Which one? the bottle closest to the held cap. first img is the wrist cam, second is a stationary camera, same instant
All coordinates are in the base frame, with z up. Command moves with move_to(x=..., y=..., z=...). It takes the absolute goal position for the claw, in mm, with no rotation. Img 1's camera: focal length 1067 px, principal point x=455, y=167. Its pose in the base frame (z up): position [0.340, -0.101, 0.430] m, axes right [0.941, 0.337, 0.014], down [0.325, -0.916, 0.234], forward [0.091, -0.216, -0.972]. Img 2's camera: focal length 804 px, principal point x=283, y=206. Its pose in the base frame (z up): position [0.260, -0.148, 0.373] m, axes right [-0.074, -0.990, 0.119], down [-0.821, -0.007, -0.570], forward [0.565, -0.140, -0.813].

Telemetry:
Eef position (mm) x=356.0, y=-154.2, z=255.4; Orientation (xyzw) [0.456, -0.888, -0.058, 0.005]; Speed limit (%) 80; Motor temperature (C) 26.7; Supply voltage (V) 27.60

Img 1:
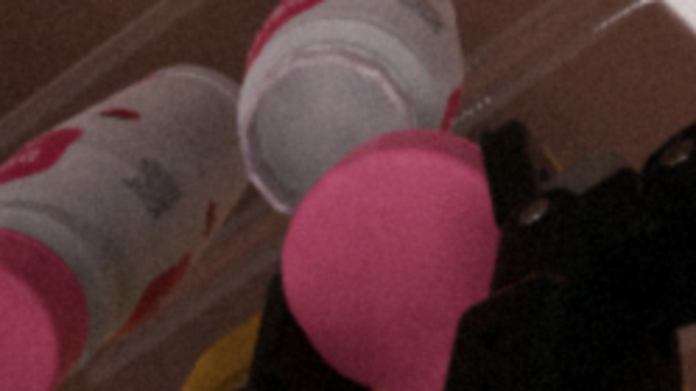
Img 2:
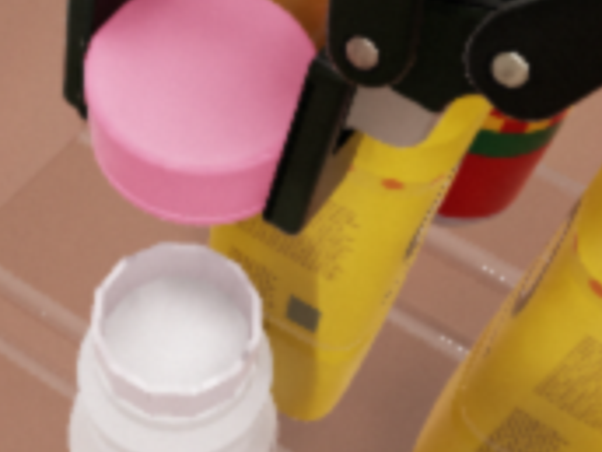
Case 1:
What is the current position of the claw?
x=356.0, y=-154.2, z=255.4
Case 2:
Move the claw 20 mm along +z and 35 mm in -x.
move_to(x=321.0, y=-154.2, z=275.4)
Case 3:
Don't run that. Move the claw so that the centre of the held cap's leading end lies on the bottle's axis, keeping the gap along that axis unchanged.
move_to(x=334.5, y=-150.1, z=255.4)
